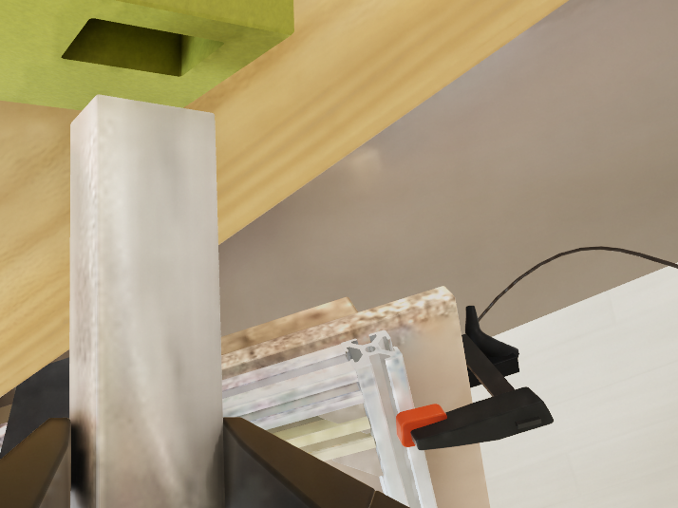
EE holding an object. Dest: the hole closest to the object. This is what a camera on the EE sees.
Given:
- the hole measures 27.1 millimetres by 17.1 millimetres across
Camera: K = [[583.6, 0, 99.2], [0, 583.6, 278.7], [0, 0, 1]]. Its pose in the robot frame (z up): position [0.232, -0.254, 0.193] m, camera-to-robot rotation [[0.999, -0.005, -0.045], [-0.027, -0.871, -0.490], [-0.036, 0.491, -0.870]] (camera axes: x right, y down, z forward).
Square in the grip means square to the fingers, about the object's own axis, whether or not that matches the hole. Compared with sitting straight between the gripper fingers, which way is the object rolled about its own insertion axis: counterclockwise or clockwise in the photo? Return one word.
clockwise
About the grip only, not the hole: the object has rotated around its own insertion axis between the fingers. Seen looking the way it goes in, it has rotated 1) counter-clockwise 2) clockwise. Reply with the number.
2
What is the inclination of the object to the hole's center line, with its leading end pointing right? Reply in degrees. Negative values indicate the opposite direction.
-0.2
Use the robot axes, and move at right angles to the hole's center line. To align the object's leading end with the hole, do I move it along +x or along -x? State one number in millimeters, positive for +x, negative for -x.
0
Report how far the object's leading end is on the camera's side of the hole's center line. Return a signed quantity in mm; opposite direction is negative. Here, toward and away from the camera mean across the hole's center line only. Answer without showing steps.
-3
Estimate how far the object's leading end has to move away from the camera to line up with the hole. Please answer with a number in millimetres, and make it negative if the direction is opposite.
-3
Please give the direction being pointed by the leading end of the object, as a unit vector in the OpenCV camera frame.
[0.00, -0.99, 0.12]
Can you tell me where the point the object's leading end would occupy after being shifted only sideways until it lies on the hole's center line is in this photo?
x=141, y=112
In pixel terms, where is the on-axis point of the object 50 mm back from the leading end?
x=144, y=376
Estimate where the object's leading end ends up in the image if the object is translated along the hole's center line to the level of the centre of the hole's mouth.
x=140, y=56
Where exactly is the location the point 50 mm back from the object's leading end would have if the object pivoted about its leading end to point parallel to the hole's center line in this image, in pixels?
x=143, y=375
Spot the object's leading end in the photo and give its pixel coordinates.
x=141, y=117
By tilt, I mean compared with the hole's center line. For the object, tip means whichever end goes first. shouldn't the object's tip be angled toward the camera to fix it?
yes
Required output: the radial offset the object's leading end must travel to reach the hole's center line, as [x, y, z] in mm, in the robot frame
[-0.1, 1.4, 2.2]
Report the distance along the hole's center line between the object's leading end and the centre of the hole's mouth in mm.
12 mm
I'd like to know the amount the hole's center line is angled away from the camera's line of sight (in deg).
65.5°
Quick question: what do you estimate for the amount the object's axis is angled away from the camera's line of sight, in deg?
67.8°
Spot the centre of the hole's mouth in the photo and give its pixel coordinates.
x=140, y=50
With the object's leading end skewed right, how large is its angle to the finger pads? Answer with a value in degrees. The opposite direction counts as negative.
0.0
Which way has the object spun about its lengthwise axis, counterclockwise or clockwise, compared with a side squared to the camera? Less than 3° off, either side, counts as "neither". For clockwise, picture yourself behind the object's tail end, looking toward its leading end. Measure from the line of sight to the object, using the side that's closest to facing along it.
clockwise
